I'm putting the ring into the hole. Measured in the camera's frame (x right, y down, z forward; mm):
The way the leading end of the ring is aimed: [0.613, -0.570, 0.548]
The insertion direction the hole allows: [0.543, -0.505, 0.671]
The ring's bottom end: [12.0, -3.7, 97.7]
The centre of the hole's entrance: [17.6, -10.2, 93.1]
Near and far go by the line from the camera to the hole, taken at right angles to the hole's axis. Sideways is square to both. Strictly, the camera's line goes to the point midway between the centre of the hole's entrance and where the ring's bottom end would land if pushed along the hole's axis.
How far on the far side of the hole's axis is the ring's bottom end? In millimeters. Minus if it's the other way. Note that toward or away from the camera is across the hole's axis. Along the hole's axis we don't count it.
9
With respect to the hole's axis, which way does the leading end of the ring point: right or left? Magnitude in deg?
1° right
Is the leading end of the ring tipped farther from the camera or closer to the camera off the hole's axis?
closer
